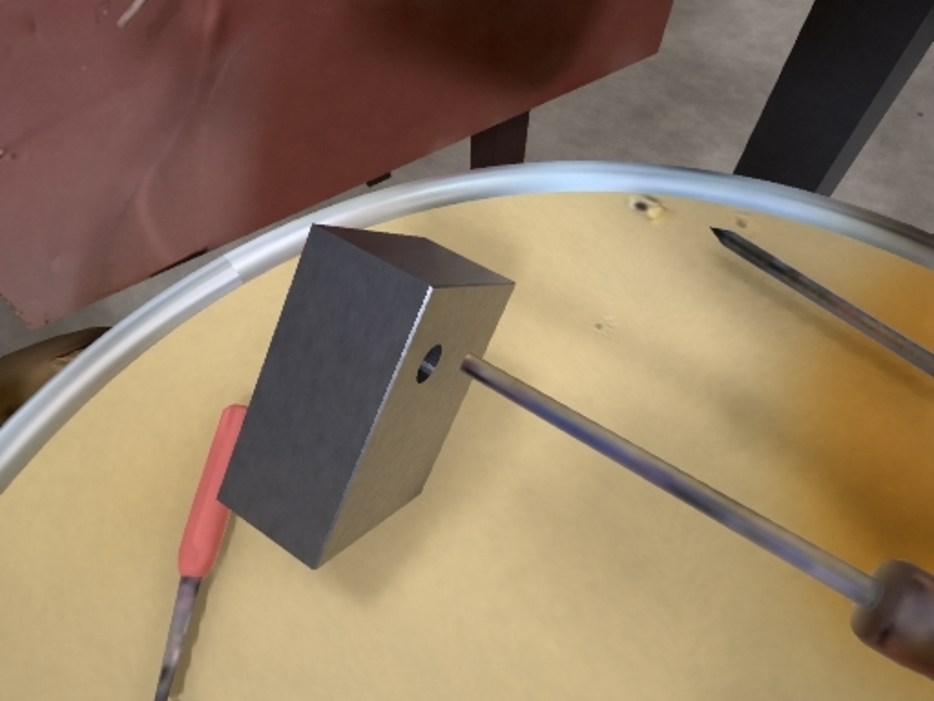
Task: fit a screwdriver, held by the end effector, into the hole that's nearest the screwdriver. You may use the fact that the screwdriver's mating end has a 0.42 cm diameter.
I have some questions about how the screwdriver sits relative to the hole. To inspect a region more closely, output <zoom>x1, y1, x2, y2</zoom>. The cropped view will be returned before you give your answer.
<zoom>370, 240, 600, 470</zoom>
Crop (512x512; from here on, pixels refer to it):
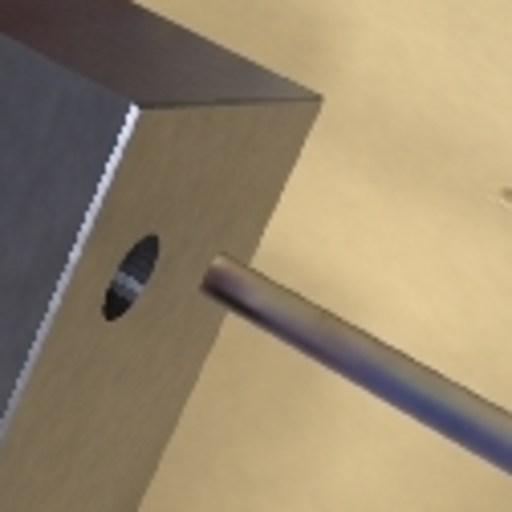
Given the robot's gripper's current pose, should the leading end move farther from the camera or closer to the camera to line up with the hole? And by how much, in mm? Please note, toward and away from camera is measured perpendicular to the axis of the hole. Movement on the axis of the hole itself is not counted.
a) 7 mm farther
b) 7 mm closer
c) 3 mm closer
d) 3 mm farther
d
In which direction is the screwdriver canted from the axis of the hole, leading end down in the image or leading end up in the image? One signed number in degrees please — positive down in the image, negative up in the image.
-1
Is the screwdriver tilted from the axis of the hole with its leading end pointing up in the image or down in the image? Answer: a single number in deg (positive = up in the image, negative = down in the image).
1
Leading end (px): (213, 273)
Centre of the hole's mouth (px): (131, 277)
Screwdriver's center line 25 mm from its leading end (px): (477, 425)
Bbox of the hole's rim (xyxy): [103, 233, 159, 320]
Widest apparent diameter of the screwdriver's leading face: 47 px
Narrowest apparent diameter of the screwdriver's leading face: 13 px
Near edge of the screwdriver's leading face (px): (207, 269)
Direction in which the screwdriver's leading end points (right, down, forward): [-0.83, -0.47, 0.29]
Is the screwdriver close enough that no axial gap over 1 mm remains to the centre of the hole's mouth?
No
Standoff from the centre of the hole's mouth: 7 mm
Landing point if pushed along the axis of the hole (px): (142, 234)
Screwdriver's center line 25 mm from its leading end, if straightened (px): (478, 421)
